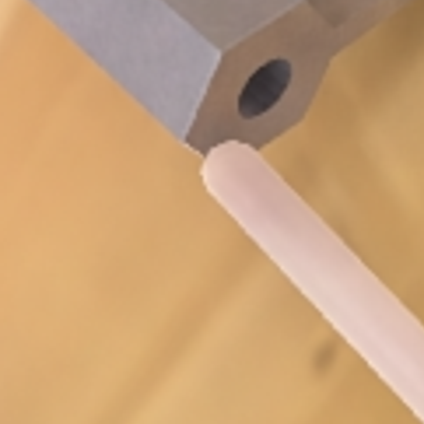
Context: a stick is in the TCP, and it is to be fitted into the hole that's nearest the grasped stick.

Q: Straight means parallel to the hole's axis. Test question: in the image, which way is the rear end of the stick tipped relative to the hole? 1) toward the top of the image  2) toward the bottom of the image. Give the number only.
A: 2

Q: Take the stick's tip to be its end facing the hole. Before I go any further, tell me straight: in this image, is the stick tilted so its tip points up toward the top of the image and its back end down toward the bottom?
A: Yes

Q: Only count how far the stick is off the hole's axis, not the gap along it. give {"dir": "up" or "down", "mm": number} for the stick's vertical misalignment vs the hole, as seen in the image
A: {"dir": "down", "mm": 10.4}

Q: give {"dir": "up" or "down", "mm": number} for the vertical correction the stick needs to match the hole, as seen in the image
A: {"dir": "up", "mm": 10.4}

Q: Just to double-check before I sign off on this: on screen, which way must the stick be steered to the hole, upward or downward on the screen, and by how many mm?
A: Upward, 10.4 mm

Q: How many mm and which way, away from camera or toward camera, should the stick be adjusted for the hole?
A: 6.0 mm away from the camera.

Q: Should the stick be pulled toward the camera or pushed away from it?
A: pushed

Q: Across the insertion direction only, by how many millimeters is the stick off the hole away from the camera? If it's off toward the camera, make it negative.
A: -6.0 mm
